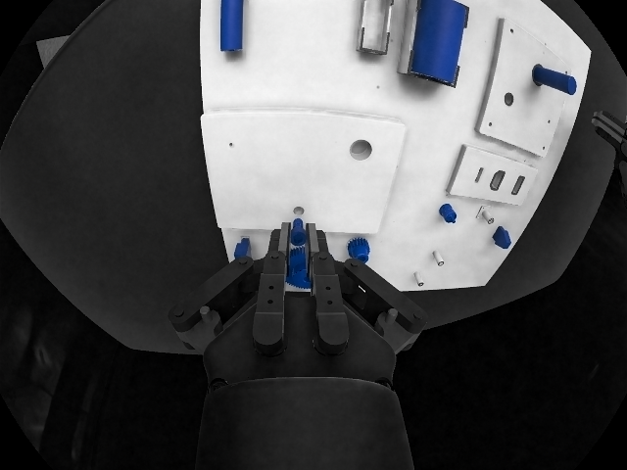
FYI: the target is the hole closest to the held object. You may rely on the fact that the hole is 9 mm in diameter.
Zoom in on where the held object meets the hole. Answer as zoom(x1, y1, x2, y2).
zoom(270, 170, 370, 270)
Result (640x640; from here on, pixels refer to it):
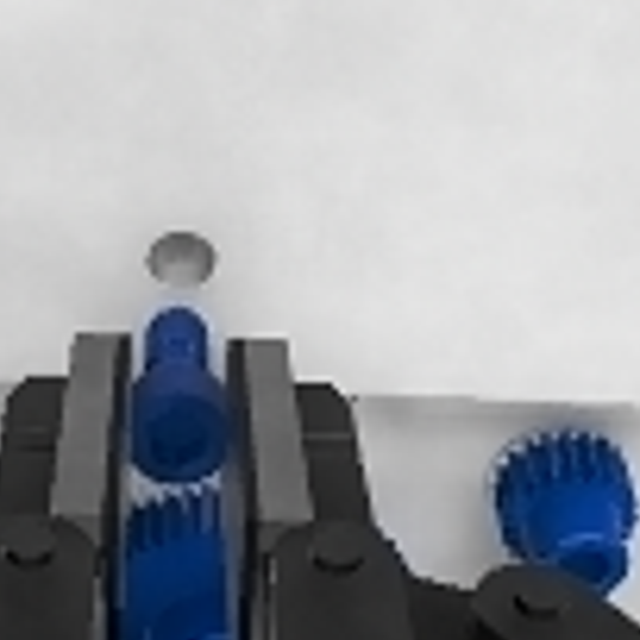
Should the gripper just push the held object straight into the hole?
No. Swing the held object's rear end 12.7° to the far side, pivoting on its leading end. Move the held object 6 mm to the near side. Then guide it straight in.
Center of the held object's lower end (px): [177, 335]
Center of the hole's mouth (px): [181, 261]
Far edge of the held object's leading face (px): [176, 363]
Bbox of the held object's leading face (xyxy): [146, 306, 209, 363]
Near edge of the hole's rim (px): [182, 233]
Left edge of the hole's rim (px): [147, 259]
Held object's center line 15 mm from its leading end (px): [177, 387]
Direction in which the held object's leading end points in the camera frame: [-0.05, -0.47, 0.88]
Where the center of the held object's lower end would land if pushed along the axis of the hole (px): [179, 298]
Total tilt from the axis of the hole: 12.7°
